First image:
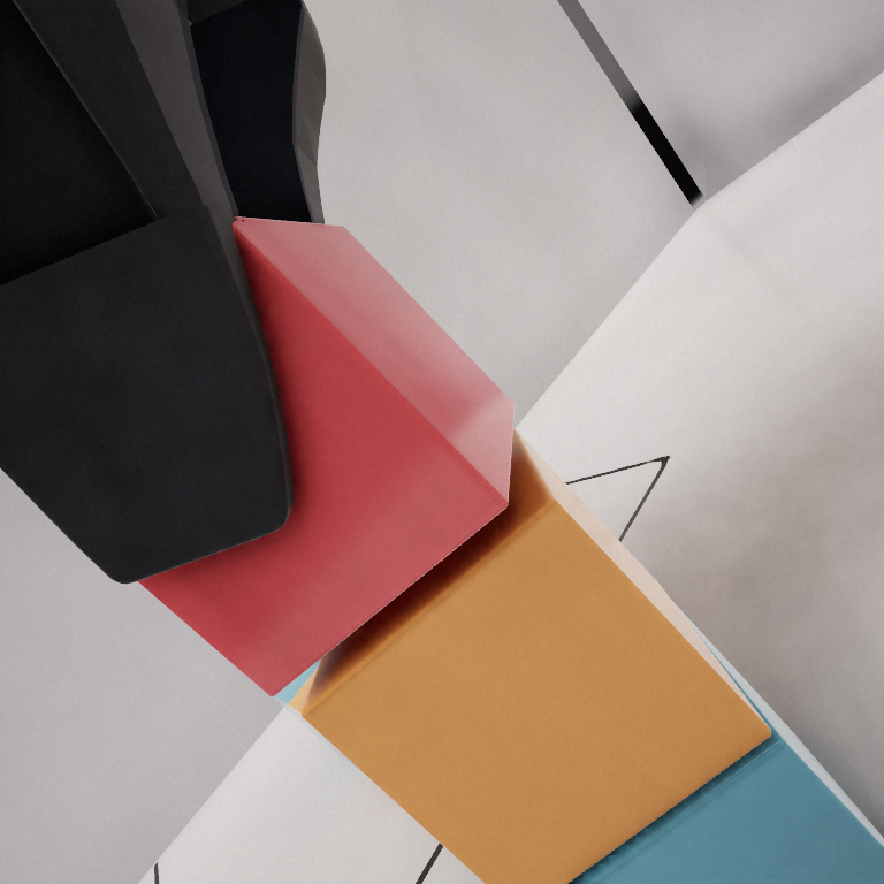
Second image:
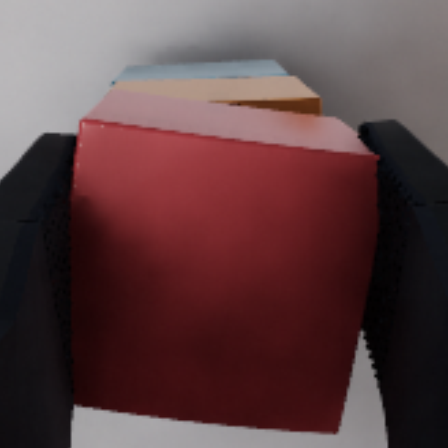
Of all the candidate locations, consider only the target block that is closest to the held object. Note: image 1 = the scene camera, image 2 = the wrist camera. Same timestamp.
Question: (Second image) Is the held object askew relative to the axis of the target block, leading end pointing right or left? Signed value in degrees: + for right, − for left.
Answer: 0
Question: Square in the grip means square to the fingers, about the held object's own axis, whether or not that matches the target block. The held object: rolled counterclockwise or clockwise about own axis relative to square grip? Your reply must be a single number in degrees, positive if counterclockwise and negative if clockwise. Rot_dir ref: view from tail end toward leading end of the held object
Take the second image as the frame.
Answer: -9
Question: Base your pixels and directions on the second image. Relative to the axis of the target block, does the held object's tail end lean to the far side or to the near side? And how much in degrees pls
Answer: near side, 1°
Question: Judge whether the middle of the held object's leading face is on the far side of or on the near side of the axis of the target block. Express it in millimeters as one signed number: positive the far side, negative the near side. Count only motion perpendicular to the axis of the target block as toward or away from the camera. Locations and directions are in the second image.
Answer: -0.1
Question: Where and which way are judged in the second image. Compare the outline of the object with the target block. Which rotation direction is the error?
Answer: Clockwise
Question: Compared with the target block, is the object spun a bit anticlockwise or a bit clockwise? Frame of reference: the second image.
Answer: clockwise
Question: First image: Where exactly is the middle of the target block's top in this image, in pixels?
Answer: (425, 545)
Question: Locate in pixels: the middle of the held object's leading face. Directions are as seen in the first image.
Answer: (411, 532)
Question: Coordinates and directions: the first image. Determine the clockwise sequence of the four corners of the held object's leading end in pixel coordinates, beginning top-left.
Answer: (357, 545), (516, 405), (510, 506), (270, 701)
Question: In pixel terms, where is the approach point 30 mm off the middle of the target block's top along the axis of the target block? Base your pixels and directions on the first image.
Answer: (276, 395)
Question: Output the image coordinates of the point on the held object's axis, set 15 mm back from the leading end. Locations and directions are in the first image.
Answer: (336, 459)
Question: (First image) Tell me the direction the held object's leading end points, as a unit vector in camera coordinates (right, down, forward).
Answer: [0.70, 0.70, 0.14]
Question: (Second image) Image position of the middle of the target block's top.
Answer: (210, 211)
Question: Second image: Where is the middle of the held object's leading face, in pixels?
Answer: (210, 215)
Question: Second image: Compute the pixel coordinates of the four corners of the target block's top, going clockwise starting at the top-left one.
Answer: (92, 103), (323, 96), (323, 309), (103, 315)
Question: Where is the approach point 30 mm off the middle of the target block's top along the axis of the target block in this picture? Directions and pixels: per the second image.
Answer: (213, 265)
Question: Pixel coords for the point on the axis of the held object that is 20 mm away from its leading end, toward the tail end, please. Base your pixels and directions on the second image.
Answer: (212, 247)
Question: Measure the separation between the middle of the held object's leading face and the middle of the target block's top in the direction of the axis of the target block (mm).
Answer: 2.9 mm
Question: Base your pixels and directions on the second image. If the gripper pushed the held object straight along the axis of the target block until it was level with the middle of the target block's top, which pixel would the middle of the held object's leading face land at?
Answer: (209, 210)
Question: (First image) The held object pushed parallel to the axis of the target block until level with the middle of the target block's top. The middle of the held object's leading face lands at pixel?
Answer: (425, 546)
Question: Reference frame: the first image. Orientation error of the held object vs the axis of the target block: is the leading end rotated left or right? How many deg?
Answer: right, 1°
